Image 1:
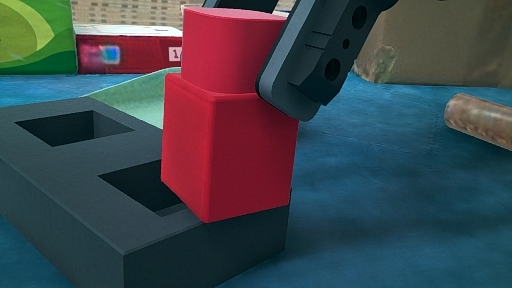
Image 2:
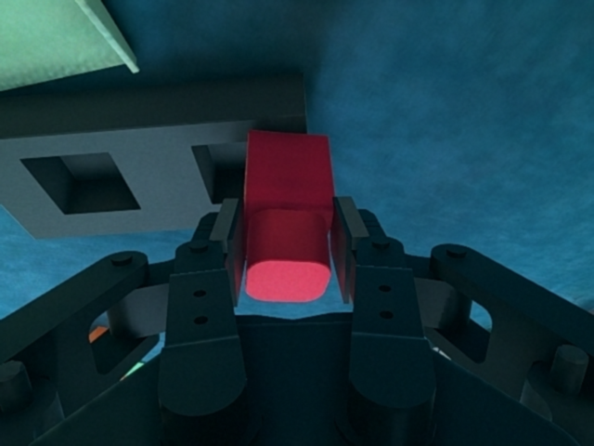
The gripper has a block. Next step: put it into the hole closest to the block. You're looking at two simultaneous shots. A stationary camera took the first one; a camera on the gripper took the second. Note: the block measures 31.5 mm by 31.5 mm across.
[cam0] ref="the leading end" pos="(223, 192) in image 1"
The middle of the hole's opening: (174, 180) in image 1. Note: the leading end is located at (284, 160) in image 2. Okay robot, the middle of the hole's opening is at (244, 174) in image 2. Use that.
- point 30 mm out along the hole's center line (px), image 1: (176, 96)
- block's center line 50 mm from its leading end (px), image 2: (286, 263)
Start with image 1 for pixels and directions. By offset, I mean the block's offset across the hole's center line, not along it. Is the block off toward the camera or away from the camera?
toward the camera
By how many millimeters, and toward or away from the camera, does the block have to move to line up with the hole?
9 mm away from the camera.
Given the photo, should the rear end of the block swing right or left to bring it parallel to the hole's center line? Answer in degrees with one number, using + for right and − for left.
-1
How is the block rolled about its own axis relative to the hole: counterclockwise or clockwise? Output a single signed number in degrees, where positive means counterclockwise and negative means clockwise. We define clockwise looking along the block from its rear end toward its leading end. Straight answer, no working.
-13
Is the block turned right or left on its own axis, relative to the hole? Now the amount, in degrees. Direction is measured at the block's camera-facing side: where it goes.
left, 13°
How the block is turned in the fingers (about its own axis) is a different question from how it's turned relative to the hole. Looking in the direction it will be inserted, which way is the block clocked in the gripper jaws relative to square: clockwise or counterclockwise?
Clockwise
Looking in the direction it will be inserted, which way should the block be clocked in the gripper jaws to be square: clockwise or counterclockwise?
Counterclockwise
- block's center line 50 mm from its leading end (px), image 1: (235, 40)
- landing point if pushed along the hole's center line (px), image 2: (284, 160)
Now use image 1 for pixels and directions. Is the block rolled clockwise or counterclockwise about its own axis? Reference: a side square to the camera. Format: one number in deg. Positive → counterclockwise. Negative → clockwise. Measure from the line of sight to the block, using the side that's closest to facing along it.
32
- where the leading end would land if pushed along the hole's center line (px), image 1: (223, 193)
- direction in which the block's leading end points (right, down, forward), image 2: [-0.03, -0.80, 0.60]
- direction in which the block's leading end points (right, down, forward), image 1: [-0.09, 0.94, 0.33]
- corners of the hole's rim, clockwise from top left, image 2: (190, 145), (283, 138), (291, 198), (211, 204)
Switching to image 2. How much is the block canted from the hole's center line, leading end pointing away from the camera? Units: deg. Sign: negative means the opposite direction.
1
